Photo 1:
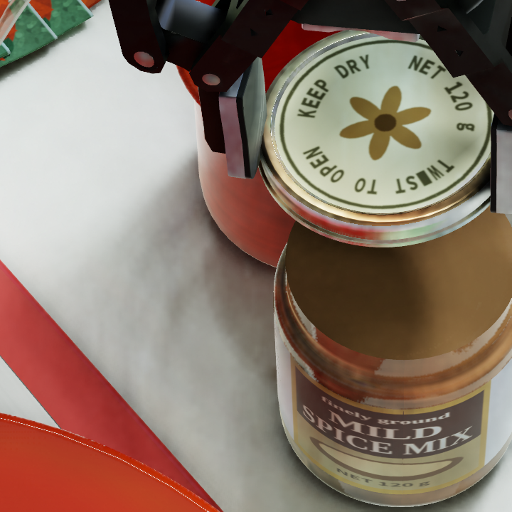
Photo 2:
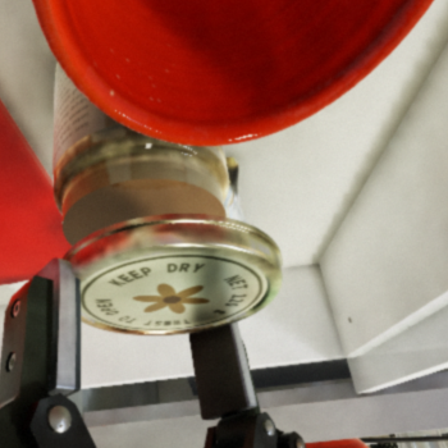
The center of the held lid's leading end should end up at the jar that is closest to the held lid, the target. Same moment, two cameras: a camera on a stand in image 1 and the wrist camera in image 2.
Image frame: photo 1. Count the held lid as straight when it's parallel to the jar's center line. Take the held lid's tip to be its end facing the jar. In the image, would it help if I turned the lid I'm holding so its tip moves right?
No

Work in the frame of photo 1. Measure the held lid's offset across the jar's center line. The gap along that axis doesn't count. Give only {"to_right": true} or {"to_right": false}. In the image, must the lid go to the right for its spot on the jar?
{"to_right": true}

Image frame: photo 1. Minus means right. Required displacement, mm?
-4.9 mm

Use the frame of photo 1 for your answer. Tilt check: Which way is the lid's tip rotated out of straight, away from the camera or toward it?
The tip is rotated 2° toward the camera.

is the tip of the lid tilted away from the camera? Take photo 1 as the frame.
no

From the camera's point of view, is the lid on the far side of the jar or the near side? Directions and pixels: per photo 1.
The far side
